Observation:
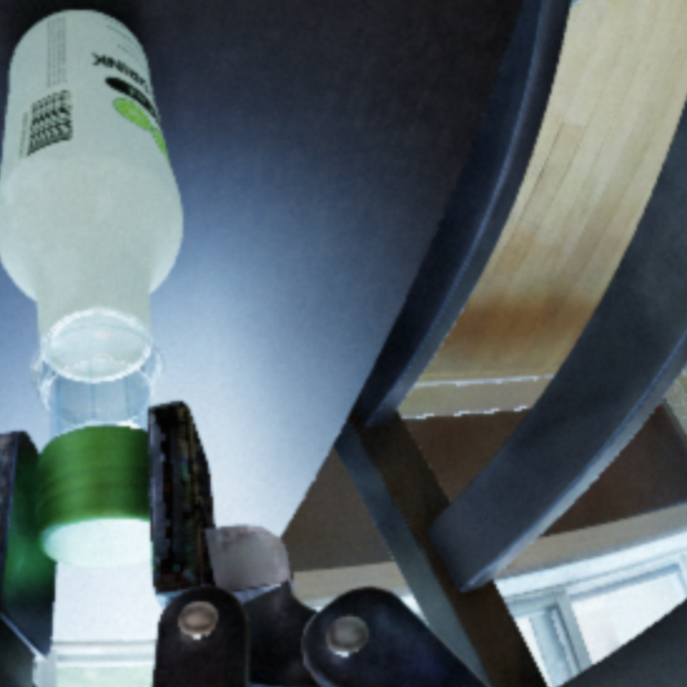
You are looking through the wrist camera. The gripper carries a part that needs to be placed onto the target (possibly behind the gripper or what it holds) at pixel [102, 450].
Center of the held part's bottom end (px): [105, 459]
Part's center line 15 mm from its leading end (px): [107, 531]
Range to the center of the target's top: 14.6 cm
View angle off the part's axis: 60 degrees
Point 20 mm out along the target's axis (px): [107, 542]
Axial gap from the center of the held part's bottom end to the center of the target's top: 3.7 mm
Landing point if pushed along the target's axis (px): [104, 443]
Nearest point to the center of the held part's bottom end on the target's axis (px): [103, 466]
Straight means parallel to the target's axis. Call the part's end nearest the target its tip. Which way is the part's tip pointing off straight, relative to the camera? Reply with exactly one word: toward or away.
toward
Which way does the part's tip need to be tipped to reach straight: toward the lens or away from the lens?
Away from the lens, by 4°.
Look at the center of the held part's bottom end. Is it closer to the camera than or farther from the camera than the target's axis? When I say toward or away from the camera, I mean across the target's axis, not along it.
Closer
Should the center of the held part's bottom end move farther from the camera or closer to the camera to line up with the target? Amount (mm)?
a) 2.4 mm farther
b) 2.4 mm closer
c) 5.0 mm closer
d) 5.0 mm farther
a
